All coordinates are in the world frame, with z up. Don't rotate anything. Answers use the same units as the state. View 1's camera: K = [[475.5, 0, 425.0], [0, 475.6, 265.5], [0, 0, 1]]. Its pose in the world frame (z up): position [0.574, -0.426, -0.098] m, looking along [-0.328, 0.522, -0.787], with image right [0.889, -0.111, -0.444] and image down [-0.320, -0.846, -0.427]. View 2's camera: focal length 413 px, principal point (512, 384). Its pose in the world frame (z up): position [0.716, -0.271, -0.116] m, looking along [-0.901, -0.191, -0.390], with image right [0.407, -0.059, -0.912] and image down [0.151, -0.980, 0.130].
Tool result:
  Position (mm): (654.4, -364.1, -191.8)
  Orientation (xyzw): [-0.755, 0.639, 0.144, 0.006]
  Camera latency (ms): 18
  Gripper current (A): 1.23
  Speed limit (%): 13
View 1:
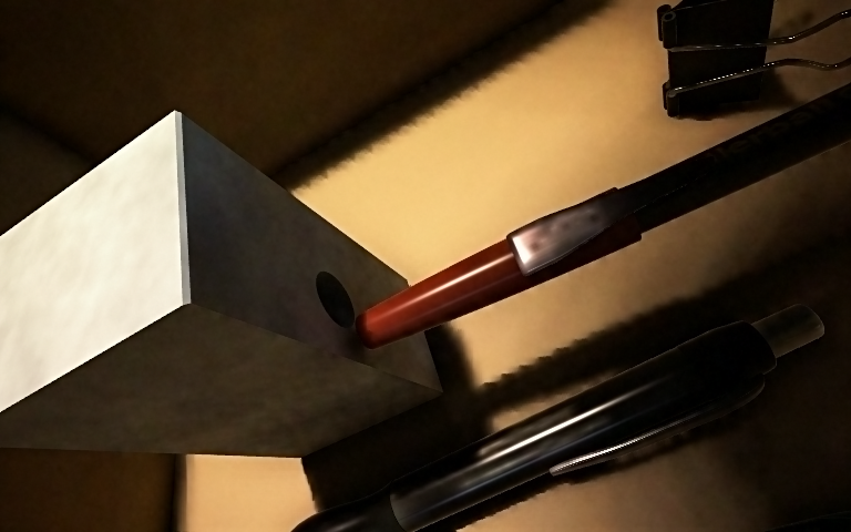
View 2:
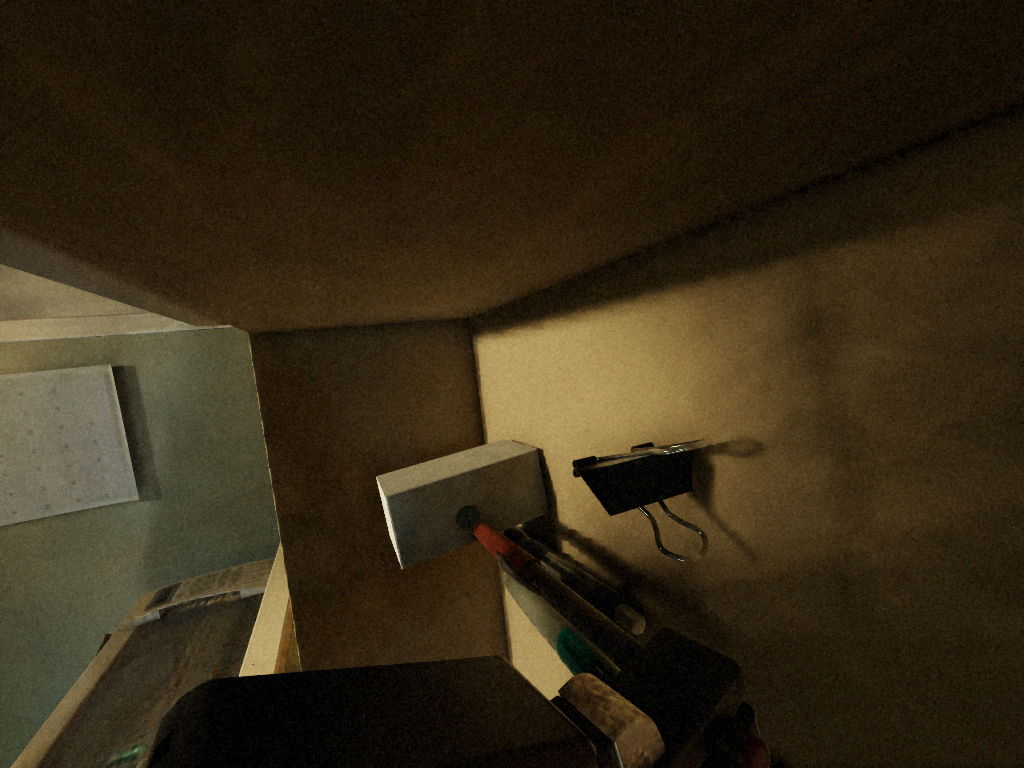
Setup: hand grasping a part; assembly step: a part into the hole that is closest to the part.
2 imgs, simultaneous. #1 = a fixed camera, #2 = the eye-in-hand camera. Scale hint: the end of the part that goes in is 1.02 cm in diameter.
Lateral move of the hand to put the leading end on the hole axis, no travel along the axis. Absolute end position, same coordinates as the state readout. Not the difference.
(653.3, -357.1, -186.6)
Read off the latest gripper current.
1.23 A
